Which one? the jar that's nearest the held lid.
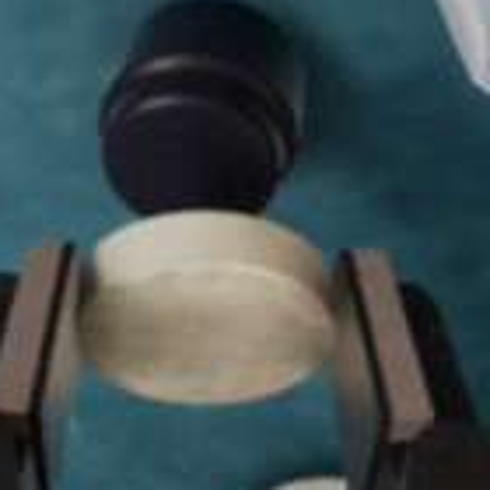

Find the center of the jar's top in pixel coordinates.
(188, 171)
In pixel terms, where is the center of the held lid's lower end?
(204, 290)
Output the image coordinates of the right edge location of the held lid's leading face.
(327, 299)
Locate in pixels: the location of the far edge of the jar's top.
(174, 235)
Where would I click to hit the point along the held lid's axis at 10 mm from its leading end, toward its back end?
(204, 343)
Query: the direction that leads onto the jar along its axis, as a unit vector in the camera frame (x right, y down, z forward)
[0.14, -0.50, 0.86]
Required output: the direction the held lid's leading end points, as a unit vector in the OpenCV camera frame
[-0.01, -0.61, 0.79]
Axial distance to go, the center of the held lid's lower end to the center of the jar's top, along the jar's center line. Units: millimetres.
32.6 mm
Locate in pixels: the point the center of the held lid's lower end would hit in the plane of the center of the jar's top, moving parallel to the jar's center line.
(230, 162)
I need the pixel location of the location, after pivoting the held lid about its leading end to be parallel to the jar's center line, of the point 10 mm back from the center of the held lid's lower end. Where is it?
(194, 337)
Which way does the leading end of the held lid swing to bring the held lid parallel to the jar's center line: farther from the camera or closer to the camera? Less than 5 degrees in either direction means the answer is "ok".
farther
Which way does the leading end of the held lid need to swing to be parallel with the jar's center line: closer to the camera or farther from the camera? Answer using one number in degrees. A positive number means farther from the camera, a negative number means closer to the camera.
6
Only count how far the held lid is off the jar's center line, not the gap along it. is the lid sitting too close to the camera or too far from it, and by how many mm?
too close to the camera, 4.5 mm
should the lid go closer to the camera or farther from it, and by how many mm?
farther from the camera, 4.5 mm
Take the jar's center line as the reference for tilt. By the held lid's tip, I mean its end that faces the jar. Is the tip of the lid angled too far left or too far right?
Too far left
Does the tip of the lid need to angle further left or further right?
Further right
